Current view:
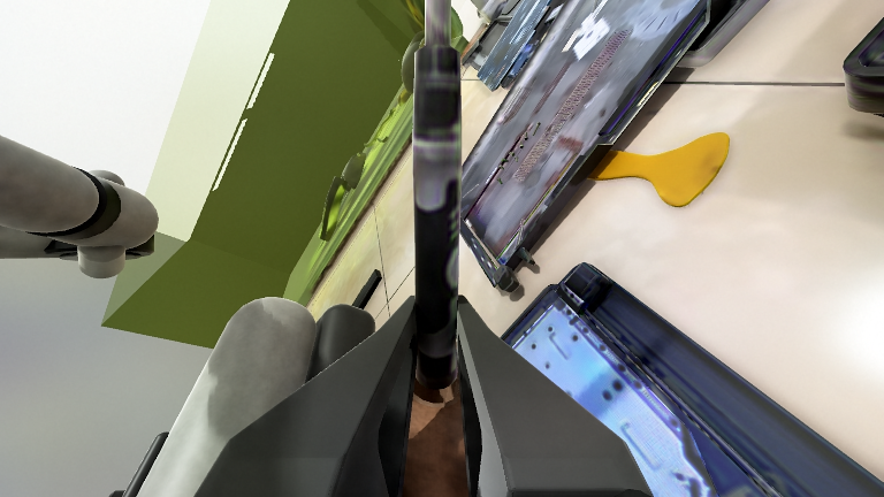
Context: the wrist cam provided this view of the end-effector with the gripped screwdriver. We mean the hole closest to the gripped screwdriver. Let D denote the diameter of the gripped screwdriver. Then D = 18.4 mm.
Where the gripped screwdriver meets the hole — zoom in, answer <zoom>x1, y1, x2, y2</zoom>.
<zoom>260, 190, 520, 450</zoom>
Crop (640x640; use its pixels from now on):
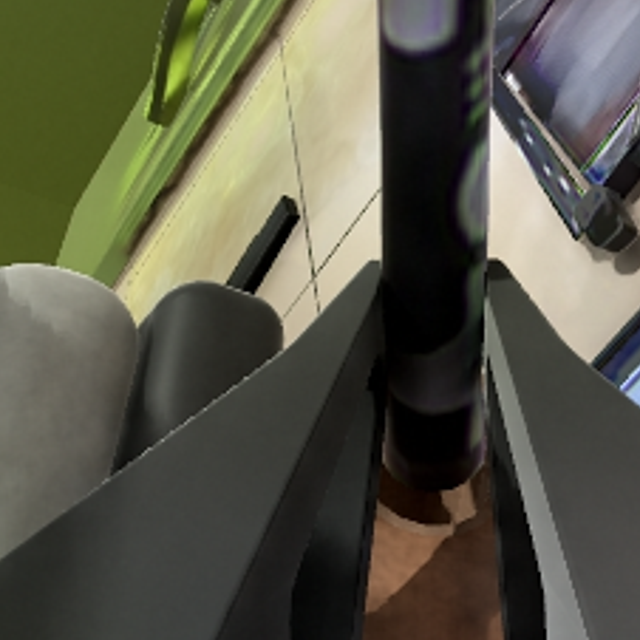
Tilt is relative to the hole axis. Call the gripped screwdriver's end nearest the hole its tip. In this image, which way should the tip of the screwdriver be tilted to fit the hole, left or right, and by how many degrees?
Left, 8 degrees
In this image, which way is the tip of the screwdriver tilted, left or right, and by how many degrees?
Right, 8 degrees
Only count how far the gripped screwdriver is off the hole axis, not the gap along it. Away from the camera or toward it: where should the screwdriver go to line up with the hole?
Away from it
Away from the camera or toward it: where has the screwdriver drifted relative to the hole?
Toward it
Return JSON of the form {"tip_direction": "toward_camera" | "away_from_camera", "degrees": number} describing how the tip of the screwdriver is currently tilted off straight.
{"tip_direction": "away_from_camera", "degrees": 9}
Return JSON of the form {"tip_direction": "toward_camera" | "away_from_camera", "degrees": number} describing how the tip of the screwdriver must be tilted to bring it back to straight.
{"tip_direction": "toward_camera", "degrees": 9}
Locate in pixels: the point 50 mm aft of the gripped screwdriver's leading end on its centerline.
[434, 210]
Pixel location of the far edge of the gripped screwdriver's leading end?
[440, 413]
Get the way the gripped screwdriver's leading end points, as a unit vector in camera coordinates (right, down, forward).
[-0.01, 0.91, 0.42]
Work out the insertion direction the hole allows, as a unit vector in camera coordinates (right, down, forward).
[-0.17, 0.94, 0.28]
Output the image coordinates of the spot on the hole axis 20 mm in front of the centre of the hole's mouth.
[446, 384]
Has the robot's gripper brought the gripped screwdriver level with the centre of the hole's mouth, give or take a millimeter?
no
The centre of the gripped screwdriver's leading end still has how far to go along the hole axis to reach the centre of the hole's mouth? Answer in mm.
8.2 mm
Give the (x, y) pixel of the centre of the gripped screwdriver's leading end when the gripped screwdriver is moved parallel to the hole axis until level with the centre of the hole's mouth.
[426, 489]
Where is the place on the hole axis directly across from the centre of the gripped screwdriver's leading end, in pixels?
[435, 438]
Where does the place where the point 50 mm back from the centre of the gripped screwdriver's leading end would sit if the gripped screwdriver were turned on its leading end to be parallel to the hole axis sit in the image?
[485, 194]
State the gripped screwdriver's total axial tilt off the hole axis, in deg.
12°
